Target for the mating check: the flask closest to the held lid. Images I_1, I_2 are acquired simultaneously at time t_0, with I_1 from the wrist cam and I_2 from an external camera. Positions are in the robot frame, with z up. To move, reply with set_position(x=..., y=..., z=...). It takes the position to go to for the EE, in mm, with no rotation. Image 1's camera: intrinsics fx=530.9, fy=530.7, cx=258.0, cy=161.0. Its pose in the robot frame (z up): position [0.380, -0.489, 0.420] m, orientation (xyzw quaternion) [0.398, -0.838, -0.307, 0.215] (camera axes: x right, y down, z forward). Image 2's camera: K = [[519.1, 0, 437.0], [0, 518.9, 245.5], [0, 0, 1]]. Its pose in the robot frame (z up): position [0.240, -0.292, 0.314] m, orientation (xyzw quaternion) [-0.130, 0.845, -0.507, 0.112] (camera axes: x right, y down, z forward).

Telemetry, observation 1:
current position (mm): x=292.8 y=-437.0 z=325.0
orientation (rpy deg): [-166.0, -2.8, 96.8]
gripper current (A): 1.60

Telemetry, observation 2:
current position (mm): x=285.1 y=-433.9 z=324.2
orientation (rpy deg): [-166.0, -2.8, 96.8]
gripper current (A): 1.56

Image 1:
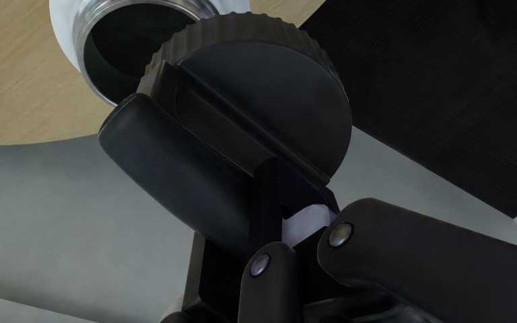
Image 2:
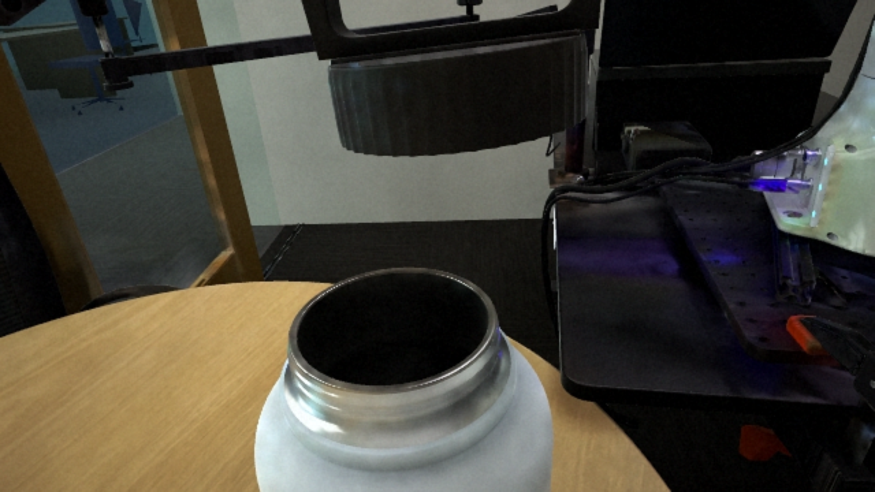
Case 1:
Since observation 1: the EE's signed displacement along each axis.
x=-7.7 y=3.1 z=-0.8
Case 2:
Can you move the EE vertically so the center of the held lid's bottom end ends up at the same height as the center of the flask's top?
set_position(x=285.1, y=-433.9, z=278.2)
